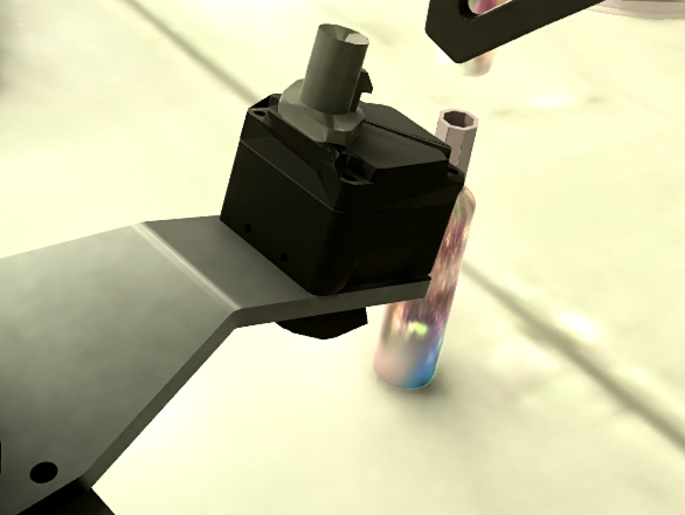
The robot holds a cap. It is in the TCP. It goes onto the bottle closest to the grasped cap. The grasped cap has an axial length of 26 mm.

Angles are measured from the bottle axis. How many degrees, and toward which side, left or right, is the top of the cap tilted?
7 degrees, right
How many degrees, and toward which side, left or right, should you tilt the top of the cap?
7 degrees, left
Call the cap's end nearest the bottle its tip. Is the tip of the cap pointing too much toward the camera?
No
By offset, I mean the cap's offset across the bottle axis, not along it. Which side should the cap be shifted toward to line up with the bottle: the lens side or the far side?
the lens side
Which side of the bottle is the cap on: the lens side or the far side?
the far side
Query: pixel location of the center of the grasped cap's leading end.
(463, 62)
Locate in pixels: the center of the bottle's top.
(458, 119)
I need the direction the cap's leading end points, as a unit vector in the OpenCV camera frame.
[-0.27, 0.71, 0.65]
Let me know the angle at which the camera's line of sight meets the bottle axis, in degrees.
61 deg
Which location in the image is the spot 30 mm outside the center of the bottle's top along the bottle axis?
(479, 27)
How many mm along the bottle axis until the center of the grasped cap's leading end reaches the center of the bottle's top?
16 mm
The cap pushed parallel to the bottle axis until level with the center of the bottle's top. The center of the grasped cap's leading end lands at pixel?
(453, 109)
